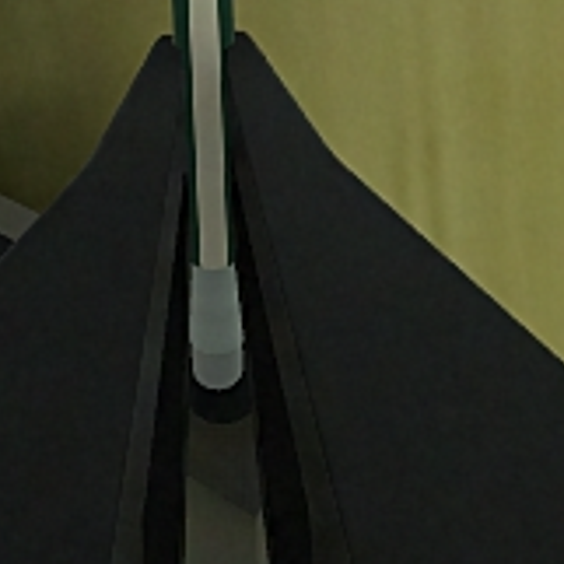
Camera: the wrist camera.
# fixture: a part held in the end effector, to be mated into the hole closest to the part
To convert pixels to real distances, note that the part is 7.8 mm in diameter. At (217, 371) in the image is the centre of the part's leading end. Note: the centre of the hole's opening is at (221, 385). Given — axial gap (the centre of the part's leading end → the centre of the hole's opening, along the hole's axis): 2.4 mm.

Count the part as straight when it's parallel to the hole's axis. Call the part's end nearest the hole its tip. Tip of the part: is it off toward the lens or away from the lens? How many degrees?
Toward the lens, 7°
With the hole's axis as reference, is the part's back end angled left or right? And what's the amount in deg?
1° right
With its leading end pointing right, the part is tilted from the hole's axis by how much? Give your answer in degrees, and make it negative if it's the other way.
-1
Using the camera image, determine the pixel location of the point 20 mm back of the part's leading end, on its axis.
(212, 237)
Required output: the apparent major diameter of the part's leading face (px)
50
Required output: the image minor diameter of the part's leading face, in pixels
42
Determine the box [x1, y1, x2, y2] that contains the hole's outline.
[182, 350, 260, 424]
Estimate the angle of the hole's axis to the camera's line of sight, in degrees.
38
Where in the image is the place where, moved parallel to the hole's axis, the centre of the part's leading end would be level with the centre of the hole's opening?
(218, 385)
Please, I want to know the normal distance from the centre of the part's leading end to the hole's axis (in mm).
0.4
